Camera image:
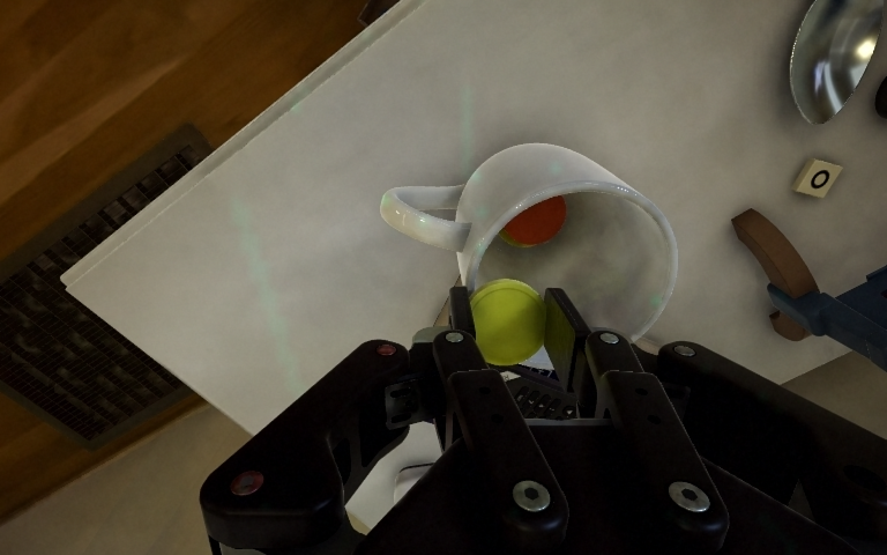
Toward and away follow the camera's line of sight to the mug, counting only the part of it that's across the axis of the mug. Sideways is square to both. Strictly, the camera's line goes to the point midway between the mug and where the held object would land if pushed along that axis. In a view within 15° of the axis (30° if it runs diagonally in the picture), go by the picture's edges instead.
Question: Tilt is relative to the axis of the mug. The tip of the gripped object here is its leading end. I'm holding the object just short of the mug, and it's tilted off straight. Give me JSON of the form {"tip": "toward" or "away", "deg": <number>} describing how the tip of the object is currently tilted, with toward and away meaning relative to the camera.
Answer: {"tip": "away", "deg": 13.3}
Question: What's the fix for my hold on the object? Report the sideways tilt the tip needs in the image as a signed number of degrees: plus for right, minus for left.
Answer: 5.4°
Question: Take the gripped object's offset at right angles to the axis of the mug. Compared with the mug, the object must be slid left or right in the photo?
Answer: Right
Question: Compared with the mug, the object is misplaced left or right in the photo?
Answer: Left
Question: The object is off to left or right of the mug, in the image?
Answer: Left
